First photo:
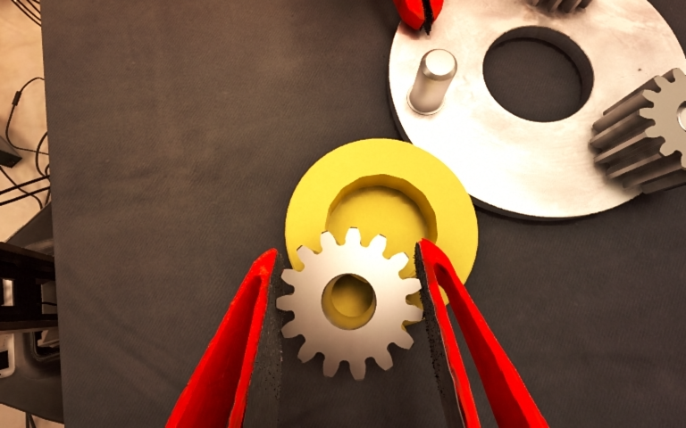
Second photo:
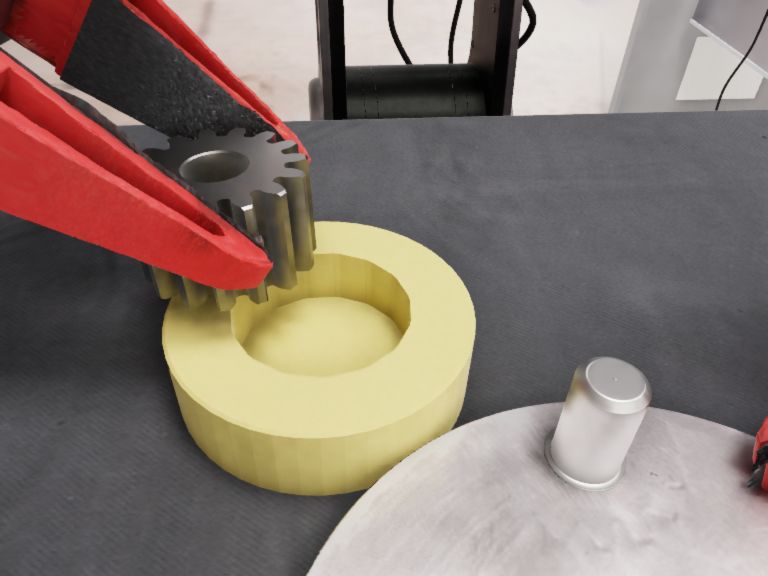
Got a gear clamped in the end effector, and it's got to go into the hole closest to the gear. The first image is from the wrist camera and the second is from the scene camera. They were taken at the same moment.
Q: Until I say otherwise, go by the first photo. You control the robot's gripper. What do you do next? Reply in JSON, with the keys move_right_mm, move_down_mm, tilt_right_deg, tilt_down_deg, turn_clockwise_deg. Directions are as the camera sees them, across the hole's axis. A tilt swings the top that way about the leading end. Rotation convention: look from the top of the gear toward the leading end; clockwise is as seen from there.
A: {"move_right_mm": 11.1, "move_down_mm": -25.0, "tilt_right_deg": 2, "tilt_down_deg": -3, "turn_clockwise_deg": 0}
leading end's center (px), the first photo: x=352, y=294
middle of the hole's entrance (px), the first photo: x=380, y=227
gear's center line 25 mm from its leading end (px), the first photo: x=348, y=301
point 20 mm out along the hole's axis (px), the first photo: x=386, y=216
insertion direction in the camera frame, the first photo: [0.02, 0.21, 0.98]
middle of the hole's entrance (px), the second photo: x=321, y=308
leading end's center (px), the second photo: x=232, y=258
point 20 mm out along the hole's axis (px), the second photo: x=318, y=241
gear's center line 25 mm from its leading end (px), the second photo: x=215, y=169
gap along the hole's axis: 3 mm
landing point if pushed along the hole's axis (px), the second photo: x=234, y=268
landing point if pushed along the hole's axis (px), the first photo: x=352, y=294

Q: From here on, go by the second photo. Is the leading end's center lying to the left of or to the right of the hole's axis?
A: left

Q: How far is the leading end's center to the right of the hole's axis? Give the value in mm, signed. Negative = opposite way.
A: -20

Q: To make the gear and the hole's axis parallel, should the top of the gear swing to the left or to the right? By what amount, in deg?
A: right, 2°

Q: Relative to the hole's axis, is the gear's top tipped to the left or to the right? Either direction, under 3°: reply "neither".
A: neither
